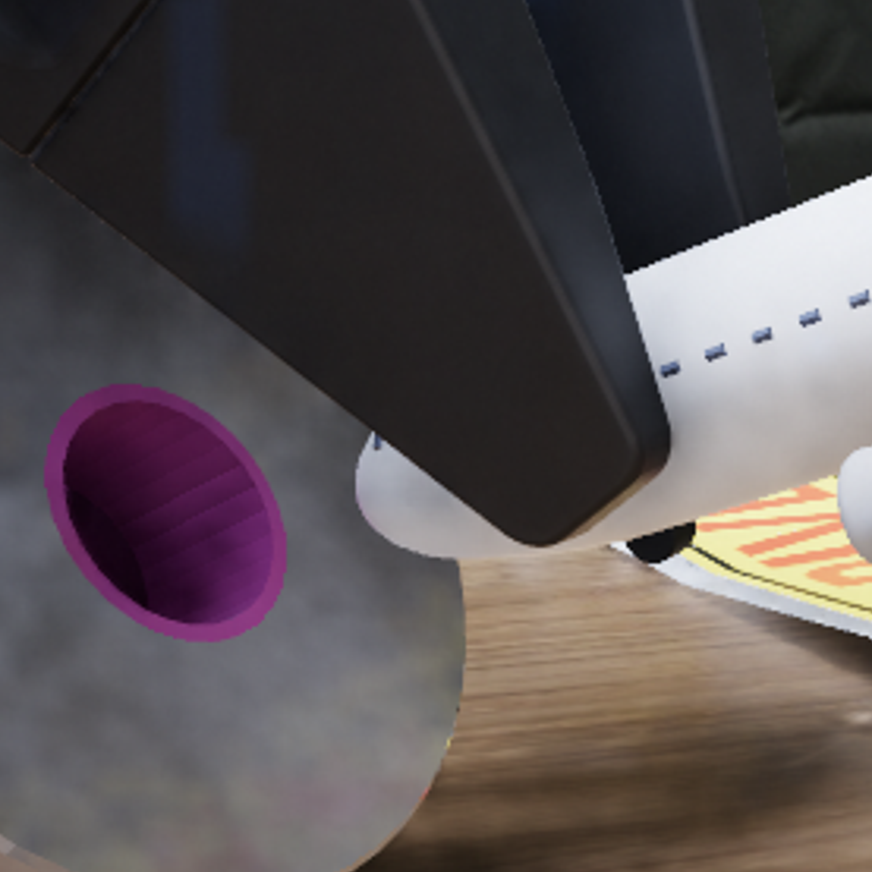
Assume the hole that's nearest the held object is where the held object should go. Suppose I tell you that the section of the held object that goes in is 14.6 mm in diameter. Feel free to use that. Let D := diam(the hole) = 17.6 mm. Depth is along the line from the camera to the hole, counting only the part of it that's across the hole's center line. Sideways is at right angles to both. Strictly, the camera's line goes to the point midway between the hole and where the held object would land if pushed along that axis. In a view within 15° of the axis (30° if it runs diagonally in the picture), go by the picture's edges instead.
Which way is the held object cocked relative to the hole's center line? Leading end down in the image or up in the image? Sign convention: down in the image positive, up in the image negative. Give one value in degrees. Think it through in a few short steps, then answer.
Leading end at [373, 502]
30 mm back along its center line: [729, 380]
If it were straight, that would be at [718, 335]
The difference has a component of 45.0 px down in the image
At about 16.56 px/mm, that's 45.0 / 16.56 = 2.7 mm
Its rear end leans asin(2.7 / 30) = 5° that way, so its leading end points up in the image
Answer: -5

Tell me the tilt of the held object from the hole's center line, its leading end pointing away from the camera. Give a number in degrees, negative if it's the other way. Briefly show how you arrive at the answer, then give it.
If it were straight, the held object would be seen about 50° from end-on
It's seen about 48° from end-on
Its rear end leans 50 - 48 = 2° towards the camera, so its leading end points away from the camera
Answer: 2
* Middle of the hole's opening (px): [174, 512]
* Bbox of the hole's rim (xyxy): [63, 401, 273, 624]
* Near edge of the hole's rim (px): [86, 553]

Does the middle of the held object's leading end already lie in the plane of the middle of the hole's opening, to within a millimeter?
No
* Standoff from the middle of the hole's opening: 18.7 mm
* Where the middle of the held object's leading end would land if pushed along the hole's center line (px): [193, 589]
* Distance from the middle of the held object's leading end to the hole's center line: 6.1 mm
